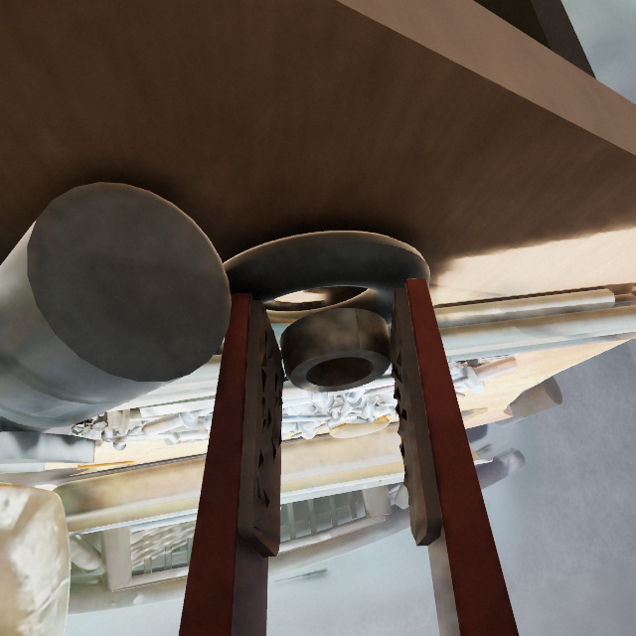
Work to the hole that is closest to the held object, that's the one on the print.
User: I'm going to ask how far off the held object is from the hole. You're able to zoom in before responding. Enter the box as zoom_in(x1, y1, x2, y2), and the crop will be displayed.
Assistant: zoom_in(200, 160, 550, 510)
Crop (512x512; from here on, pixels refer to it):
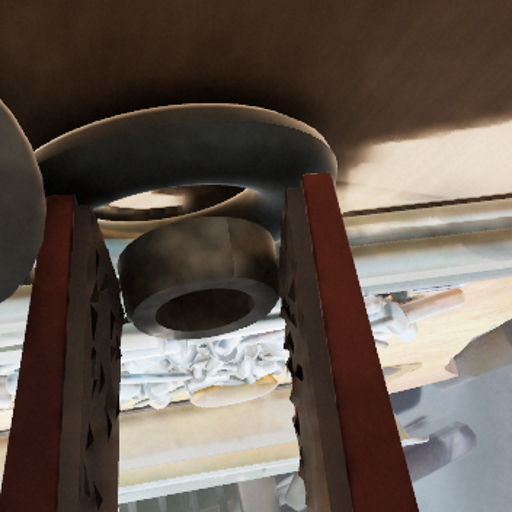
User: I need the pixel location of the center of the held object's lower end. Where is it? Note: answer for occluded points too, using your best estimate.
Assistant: (196,258)
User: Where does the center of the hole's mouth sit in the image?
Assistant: (171,234)
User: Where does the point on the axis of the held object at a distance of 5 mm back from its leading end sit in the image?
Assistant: (201,289)
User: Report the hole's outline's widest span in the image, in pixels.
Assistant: 221 px
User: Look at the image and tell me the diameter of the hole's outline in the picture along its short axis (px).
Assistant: 73 px
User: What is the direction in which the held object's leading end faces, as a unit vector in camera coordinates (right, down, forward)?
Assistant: [-0.13, -0.86, 0.50]
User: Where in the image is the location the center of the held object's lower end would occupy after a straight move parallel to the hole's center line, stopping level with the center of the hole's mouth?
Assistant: (190,225)
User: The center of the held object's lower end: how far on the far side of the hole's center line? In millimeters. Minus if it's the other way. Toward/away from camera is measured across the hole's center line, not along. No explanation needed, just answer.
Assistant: -2
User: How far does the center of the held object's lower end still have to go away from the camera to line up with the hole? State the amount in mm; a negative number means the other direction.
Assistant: 2
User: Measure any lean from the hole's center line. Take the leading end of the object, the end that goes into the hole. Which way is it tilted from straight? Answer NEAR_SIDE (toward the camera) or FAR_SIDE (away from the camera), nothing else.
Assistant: FAR_SIDE
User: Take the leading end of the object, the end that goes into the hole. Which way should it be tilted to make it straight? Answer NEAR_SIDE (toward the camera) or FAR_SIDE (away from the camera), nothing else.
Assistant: NEAR_SIDE
